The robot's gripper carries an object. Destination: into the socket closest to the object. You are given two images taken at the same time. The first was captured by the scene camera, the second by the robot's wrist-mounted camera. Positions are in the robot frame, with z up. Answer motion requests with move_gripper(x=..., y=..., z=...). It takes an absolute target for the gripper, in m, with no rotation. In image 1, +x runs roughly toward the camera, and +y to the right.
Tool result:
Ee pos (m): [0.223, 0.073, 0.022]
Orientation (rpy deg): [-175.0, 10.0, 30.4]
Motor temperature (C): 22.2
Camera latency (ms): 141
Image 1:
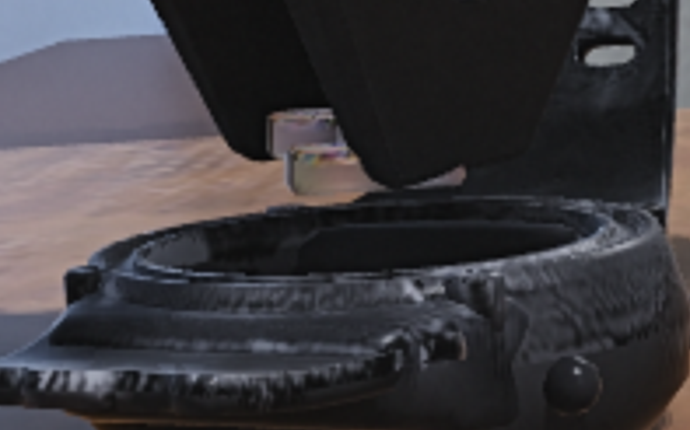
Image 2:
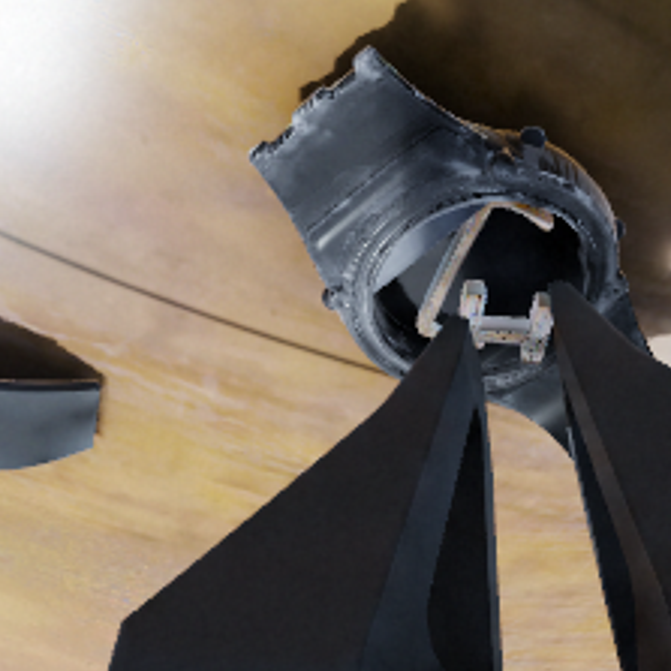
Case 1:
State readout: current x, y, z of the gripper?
[0.223, 0.073, 0.022]
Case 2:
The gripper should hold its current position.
move_gripper(x=0.223, y=0.073, z=0.022)
